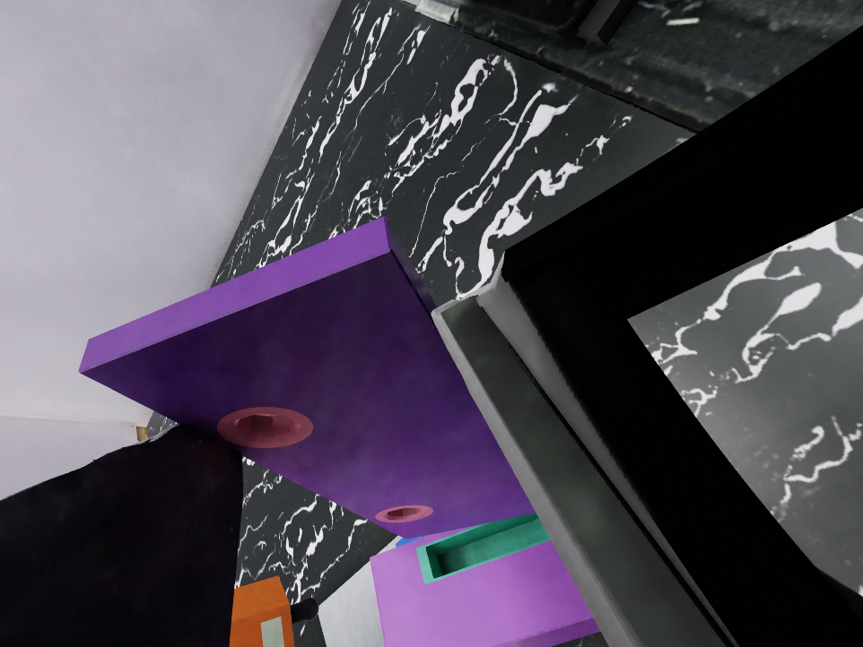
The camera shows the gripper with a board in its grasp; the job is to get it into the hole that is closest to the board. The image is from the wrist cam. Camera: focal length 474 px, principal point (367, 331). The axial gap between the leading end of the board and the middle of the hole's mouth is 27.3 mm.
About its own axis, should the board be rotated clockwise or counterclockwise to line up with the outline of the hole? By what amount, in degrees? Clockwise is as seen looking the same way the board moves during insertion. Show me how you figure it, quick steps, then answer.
Across its leading end, its midline runs from (404, 530) to (543, 502)
Matched to the hole, that would run from (406, 541) to (539, 491)
So it's rolled about 8° clockwise
Answer: counterclockwise, 8°

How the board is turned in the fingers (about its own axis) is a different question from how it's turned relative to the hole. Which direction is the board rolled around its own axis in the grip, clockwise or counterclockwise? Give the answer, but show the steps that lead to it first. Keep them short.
Across its leading end, its midline runs from (404, 530) to (543, 502)
Square in the fingers, that would run from (406, 542) to (538, 490)
So it's rolled about 9° clockwise
Answer: clockwise

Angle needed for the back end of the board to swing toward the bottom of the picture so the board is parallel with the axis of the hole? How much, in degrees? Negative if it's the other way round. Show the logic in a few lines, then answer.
Leading end at (471, 517)
50 mm back along its center line: (421, 474)
If it were straight, that would be at (415, 458)
The difference has a component of 17.5 px toward the bottom of the picture
At about 3.65 px/mm, that's 17.5 / 3.65 = 4.8 mm
Its back end leans asin(4.8 / 50) = 6° that way, so its leading end points toward the top of the picture
Answer: -6

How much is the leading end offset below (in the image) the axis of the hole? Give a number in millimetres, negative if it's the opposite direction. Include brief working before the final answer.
Leading end at (471, 517), hole at (494, 538)
Gap along the axis ≈ 27.3 mm
Pushed straight in, it lands at (492, 539)
Its miss has a component of 0.4 px toward the bottom of the picture
Scale that way ≈ 2.83 px/mm
Offset = 0.4 / 2.83 = 0.1 mm
Answer: +0.1
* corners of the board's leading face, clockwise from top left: (403, 521), (540, 492), (546, 511), (405, 539)
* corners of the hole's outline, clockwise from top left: (425, 547), (556, 498), (571, 529), (433, 579)
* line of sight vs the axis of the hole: 20°
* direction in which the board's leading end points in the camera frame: [0.42, 0.51, 0.75]
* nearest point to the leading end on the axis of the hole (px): (473, 516)
